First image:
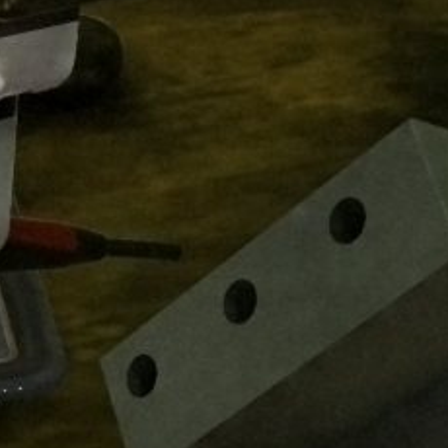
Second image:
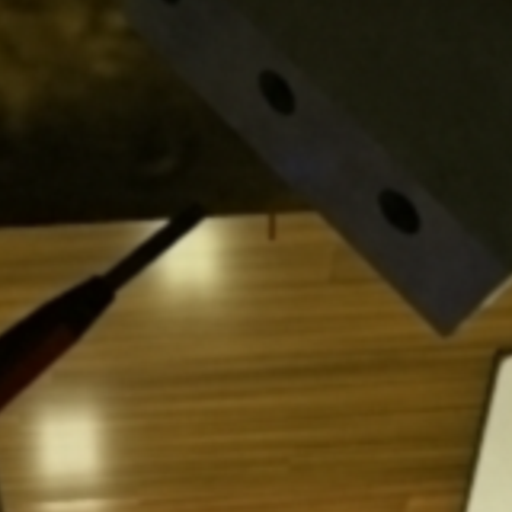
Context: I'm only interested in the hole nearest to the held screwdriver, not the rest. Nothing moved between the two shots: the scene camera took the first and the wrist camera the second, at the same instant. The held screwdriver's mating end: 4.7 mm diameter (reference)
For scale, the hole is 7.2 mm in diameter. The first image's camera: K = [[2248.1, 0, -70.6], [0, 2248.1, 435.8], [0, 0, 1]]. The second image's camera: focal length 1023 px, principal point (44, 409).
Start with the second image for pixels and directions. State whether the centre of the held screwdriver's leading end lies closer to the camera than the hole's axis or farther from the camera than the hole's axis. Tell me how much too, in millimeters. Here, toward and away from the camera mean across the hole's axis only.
3 mm closer
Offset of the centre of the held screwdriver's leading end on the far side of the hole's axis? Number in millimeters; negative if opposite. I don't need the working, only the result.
-3
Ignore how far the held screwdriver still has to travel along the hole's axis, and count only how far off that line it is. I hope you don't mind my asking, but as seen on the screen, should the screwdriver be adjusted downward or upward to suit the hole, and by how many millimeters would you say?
Upward, 6 mm
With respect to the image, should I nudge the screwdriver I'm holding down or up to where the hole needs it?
up
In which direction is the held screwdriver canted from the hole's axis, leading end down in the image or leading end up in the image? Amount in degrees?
2° up
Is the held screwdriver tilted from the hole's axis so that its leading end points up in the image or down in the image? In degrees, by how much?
2° up
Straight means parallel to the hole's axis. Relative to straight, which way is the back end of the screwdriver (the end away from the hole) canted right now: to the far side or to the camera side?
Far side
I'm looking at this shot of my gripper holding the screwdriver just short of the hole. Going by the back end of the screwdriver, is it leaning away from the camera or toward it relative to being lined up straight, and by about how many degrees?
Away from the camera, 7°
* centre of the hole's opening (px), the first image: (239, 301)
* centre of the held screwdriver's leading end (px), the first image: (174, 252)
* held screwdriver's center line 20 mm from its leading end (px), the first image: (81, 244)
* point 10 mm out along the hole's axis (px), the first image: (195, 291)
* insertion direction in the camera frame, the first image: [0.78, 0.12, 0.62]
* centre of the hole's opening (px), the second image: (276, 92)
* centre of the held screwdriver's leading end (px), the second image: (200, 209)
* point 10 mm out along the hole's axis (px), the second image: (223, 134)
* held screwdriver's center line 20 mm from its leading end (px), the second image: (85, 304)
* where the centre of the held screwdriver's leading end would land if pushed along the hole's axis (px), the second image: (312, 121)
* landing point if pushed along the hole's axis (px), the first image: (267, 274)
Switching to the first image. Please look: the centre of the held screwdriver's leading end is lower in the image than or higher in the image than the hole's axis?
higher
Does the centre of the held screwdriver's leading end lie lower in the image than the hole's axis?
no
